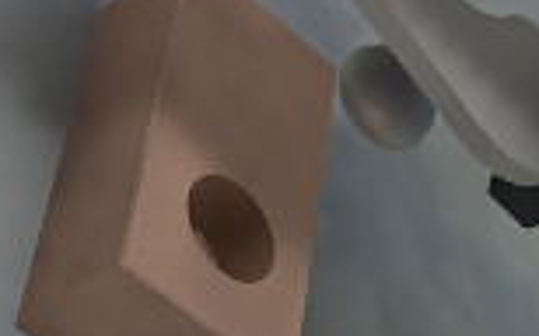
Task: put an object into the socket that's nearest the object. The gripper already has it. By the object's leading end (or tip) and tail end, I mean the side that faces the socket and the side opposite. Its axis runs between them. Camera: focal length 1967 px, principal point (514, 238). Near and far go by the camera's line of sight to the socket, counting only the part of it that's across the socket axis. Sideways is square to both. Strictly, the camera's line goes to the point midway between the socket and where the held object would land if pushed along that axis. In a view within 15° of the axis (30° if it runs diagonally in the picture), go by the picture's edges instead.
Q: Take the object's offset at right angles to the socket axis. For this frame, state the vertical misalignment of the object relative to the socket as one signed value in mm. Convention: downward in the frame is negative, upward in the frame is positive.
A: +3.7 mm
